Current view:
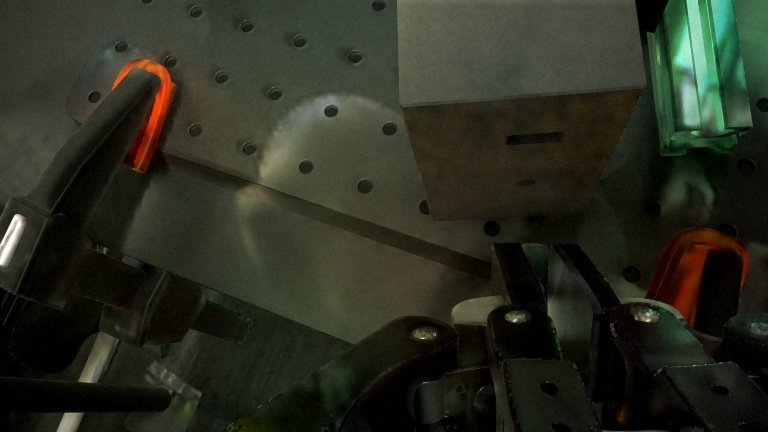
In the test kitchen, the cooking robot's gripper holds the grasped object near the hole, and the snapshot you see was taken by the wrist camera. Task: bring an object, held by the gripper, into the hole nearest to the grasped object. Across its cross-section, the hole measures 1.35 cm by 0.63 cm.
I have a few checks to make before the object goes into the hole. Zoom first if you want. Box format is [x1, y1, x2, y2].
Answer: [370, 80, 590, 300]
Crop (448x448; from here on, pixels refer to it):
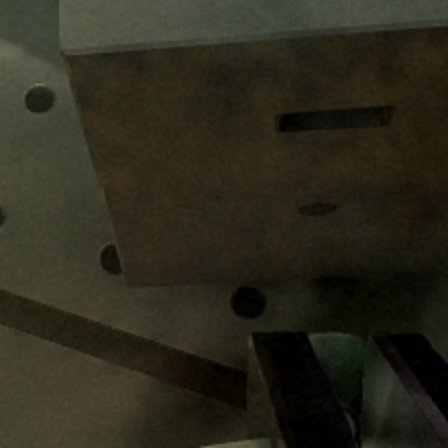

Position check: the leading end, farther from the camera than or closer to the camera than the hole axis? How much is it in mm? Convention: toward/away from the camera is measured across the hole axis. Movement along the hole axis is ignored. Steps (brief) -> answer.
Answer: Leading end at (322, 335), hole at (333, 119)
Gap along the axis ≈ 26.7 mm
Pushed straight in, it lands at (307, 143)
Its miss has a component of 20.6 px farther from the camera
Scale that way ≈ 2.82 px/mm
Offset = 20.6 / 2.82 = 7.3 mm
Final answer: 7.3 mm farther

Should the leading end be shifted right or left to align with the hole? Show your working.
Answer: Leading end at (322, 335), hole at (333, 119)
Gap along the axis ≈ 26.7 mm
Pushed straight in, it lands at (307, 143)
Its miss has a component of 27.9 px left
Scale that way ≈ 7.76 px/mm
Offset = 27.9 / 7.76 = 3.6 mm
Final answer: Right

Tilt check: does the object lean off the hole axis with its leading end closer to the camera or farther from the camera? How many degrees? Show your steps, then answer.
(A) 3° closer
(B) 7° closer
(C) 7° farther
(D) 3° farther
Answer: Leading end at (322, 335)
10 mm back along its center line: (327, 412)
If it were straight, that would be at (328, 411)
The difference has a component of 0.7 px farther from the camera
At about 1.41 px/mm, that's 0.7 / 1.41 = 0.5 mm
Its tail end leans asin(0.5 / 10) = 3° that way, so its leading end points closer to the camera
Final answer: A

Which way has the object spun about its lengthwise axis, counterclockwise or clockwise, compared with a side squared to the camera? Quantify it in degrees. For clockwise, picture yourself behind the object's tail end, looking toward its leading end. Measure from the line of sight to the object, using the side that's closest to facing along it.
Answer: 16° clockwise

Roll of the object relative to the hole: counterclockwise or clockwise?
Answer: Clockwise
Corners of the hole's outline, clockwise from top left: (280, 114), (389, 106), (384, 125), (279, 132)
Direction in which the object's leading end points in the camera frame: [-0.02, -0.97, 0.23]
